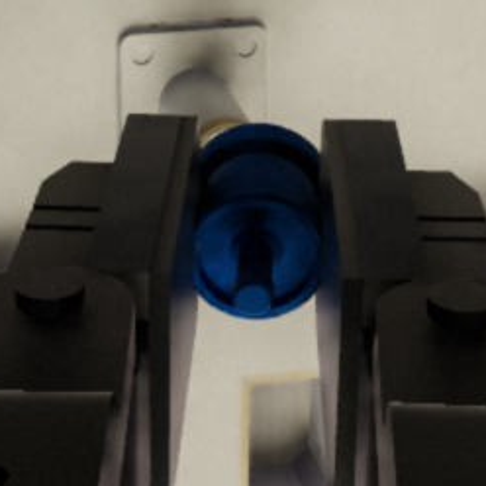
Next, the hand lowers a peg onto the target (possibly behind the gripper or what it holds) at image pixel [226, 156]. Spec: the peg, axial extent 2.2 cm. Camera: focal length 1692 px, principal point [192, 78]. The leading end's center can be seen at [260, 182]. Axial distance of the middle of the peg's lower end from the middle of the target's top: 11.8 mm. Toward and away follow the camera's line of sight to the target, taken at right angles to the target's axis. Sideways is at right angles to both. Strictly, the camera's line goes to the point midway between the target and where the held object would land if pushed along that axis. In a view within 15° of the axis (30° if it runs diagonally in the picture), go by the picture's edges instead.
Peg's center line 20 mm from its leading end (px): [255, 287]
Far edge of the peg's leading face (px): [290, 238]
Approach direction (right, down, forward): [-0.21, -0.37, 0.91]
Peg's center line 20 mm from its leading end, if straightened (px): [315, 277]
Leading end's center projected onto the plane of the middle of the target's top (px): [233, 135]

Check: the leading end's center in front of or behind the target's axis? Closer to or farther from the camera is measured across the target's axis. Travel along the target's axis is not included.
In front

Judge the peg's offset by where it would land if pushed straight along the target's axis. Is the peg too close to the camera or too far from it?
Too close

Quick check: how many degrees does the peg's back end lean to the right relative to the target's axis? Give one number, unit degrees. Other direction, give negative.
-15
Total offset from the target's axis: 2.5 mm
